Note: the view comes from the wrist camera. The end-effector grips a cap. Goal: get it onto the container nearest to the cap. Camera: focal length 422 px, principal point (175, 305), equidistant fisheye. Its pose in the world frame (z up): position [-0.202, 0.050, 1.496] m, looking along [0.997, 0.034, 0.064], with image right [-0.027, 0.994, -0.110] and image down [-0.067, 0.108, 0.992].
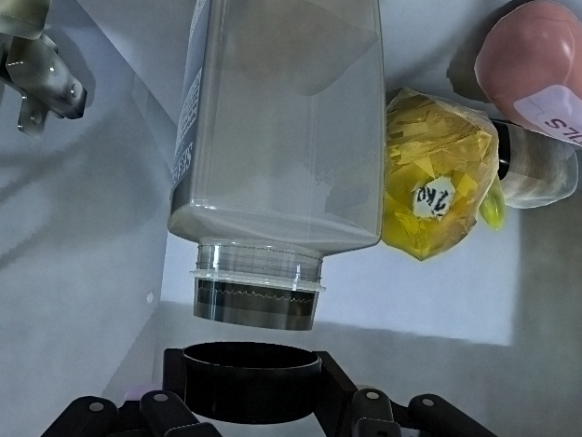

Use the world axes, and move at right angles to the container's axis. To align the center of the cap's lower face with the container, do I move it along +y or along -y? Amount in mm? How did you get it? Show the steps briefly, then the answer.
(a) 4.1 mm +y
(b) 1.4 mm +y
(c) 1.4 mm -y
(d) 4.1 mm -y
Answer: Move right ≈ -0.9 mm, along [-0.22, 0.98, 0.00]
Move to the far side ≈ 10.6 mm, along [0.98, 0.22, 0.00]
y: -0.9 × 0.98 + 10.6 × 0.22 = 1.4 mm
=> b
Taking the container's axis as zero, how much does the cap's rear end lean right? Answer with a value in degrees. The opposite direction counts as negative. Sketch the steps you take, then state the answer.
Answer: Leading end at (250, 353)
10 mm back along its center line: (249, 378)
If it were straight, that would be at (247, 378)
The difference has a component of 1.9 px right
At about 2.57 px/mm, that's 1.9 / 2.57 = 0.7 mm
Its rear end leans asin(0.7 / 10) = 4° that way, so its leading end points left
=> 4
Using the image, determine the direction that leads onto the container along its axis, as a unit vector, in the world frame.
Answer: [0.00, 0.00, -1.00]
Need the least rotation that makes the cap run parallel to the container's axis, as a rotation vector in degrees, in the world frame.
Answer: [5, -1, 0]
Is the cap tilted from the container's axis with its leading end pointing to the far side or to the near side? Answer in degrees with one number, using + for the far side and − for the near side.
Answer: -2
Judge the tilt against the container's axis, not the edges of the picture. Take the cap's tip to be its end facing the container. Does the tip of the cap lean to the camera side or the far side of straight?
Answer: It leans to the camera side, by 2°.
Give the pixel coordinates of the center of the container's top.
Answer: (252, 321)
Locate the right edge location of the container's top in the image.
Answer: (311, 328)
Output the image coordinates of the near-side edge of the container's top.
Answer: (251, 327)
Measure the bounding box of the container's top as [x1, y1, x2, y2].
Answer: [193, 313, 312, 331]
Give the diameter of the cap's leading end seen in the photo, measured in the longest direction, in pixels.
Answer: 142
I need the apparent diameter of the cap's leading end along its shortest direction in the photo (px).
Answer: 28
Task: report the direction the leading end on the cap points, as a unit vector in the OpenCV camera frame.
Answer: [0.03, -1.00, -0.08]
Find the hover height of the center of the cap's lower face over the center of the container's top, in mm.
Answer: 11.3
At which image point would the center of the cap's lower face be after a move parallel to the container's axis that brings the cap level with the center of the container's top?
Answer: (254, 324)
